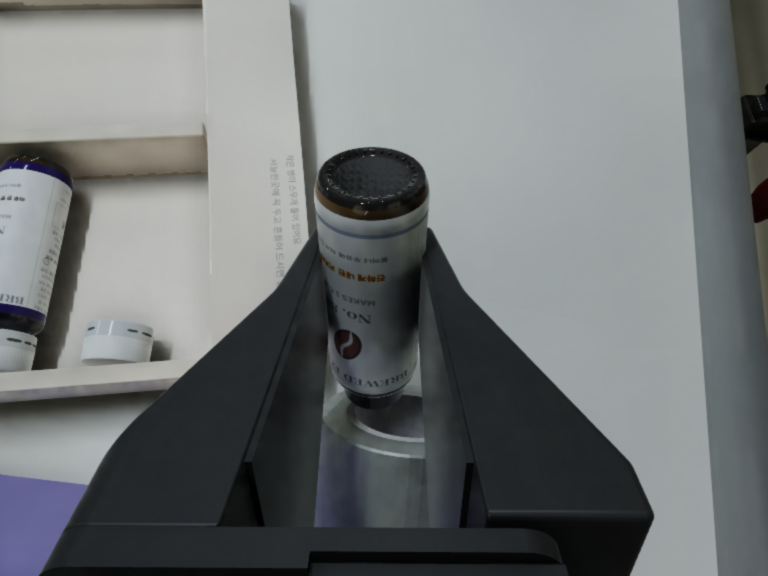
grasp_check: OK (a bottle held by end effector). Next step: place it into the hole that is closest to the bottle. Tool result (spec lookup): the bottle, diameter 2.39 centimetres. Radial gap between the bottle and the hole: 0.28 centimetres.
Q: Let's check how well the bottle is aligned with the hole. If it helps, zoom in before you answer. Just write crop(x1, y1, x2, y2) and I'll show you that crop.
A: crop(190, 60, 580, 450)
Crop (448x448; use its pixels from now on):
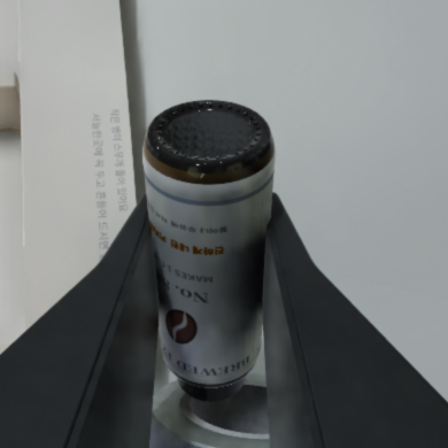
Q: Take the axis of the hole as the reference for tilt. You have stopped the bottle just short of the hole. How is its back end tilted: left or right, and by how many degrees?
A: Left, 2°
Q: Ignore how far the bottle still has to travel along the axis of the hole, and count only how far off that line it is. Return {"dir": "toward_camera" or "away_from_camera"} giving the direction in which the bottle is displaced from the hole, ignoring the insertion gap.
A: {"dir": "away_from_camera"}
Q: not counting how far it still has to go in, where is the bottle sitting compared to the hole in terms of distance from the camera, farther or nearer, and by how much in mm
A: farther, 5.9 mm
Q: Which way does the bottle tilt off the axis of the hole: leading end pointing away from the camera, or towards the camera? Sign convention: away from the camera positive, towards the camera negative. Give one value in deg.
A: 34
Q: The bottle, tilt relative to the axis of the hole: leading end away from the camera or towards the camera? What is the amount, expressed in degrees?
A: Away, 34 deg
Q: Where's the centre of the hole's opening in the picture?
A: [250, 406]
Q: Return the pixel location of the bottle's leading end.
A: [211, 371]
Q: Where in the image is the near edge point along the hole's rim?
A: [250, 433]
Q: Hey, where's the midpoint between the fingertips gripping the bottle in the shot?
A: [214, 217]
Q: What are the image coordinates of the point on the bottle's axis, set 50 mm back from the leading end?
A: [209, 218]
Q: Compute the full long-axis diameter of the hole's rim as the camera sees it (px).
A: 122 px
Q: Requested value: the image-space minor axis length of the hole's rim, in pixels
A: 48 px
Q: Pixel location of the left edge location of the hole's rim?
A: [189, 401]
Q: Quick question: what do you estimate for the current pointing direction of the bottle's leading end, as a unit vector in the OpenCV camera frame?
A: [-0.01, 0.73, 0.69]
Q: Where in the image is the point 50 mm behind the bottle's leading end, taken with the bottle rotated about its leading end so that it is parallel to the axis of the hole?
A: [225, 171]
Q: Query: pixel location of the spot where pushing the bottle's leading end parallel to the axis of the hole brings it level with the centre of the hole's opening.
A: [209, 394]
